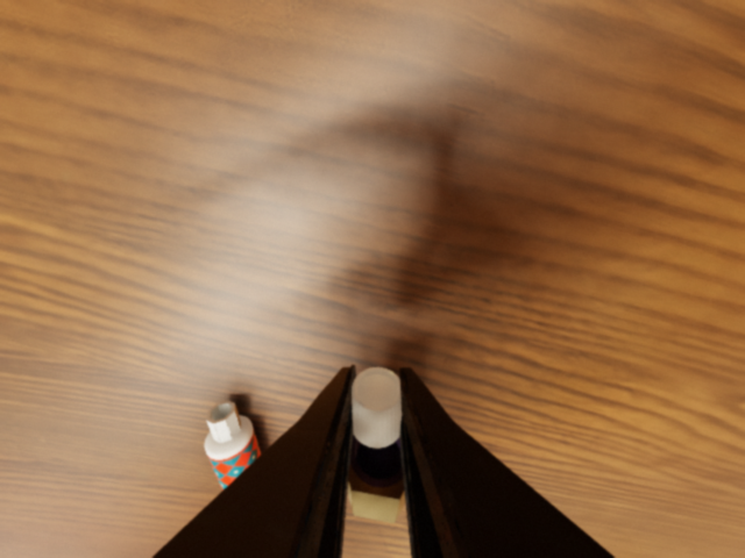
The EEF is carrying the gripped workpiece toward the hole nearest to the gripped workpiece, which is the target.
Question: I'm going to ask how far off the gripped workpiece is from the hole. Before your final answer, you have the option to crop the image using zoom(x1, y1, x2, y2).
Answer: zoom(280, 320, 450, 490)
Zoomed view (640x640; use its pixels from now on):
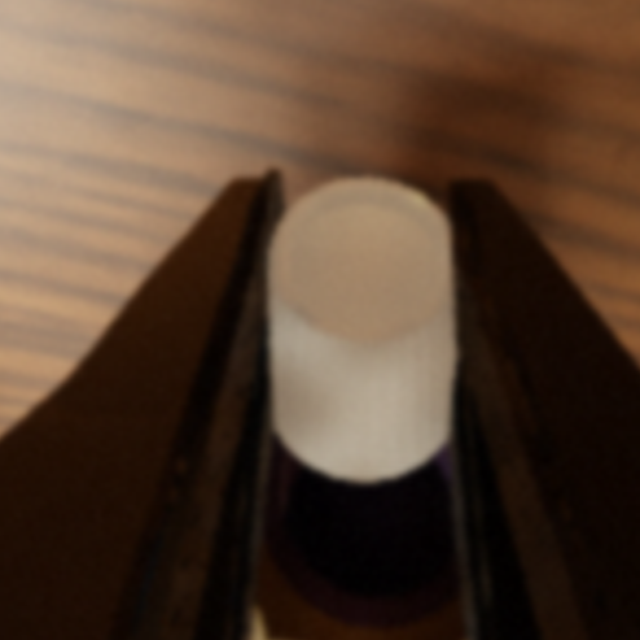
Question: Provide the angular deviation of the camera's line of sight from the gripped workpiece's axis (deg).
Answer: 31
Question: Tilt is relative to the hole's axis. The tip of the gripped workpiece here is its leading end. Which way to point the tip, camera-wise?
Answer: Away from the camera.
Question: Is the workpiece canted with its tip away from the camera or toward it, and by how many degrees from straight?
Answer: Tip toward the camera, 5°
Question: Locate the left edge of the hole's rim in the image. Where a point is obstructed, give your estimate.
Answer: (280, 474)
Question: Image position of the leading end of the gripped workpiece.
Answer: (362, 378)
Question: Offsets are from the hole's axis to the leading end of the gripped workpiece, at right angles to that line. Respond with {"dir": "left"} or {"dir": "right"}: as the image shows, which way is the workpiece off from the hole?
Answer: {"dir": "left"}
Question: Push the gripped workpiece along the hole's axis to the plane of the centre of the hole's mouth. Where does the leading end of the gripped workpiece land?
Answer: (359, 459)
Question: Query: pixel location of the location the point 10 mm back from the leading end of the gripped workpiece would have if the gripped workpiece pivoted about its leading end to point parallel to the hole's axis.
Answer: (365, 318)
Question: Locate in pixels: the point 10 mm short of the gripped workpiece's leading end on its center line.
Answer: (364, 309)
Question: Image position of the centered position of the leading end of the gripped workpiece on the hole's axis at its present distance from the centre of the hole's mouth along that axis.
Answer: (380, 402)
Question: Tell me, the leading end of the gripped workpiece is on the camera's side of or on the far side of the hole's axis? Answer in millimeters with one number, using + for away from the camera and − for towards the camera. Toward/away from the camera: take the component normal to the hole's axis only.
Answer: 2
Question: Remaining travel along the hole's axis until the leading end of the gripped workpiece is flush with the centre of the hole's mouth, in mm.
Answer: 16 mm
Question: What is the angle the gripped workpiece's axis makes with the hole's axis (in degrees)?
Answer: 5
